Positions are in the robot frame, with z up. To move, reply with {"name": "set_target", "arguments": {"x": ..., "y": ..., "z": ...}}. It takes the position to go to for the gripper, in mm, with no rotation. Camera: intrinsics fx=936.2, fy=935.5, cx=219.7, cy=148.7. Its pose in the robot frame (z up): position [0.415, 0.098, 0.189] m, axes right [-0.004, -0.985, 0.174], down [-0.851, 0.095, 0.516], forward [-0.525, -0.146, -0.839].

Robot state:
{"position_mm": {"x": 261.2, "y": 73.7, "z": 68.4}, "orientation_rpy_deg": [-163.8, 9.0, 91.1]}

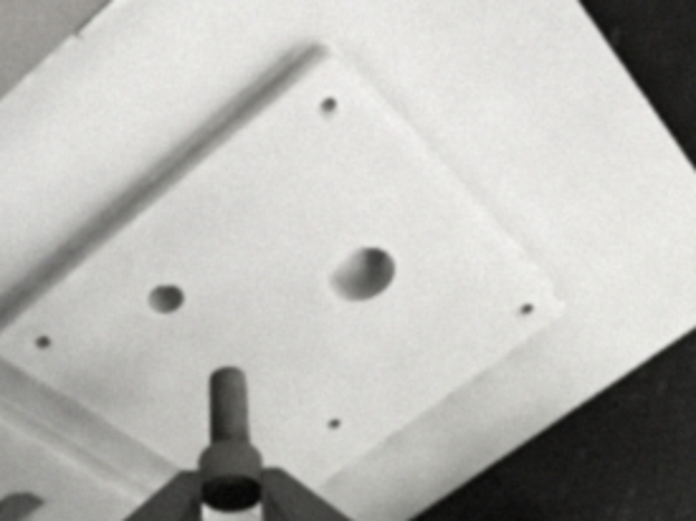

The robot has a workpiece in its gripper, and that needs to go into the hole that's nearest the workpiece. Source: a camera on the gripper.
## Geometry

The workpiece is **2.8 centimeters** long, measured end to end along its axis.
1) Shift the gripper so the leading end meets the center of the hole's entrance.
{"name": "set_target", "arguments": {"x": 258.6, "y": 83.4, "z": 37.3}}
